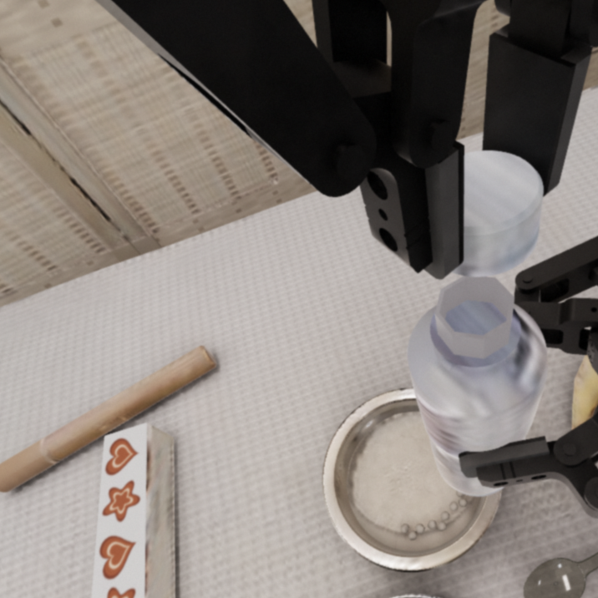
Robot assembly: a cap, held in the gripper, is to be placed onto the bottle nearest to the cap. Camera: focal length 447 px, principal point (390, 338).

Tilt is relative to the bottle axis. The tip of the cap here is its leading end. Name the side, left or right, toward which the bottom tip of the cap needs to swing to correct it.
left

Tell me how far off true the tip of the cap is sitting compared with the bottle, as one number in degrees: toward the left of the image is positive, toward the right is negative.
-2°

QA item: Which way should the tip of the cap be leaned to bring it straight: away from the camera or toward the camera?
The tip should be leaned 3° away from the camera.

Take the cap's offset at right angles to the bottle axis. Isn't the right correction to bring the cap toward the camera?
Yes

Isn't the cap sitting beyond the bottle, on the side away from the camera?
Yes

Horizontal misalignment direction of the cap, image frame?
right

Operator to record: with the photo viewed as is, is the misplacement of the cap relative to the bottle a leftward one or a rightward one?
Rightward

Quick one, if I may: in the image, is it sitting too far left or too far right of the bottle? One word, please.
right
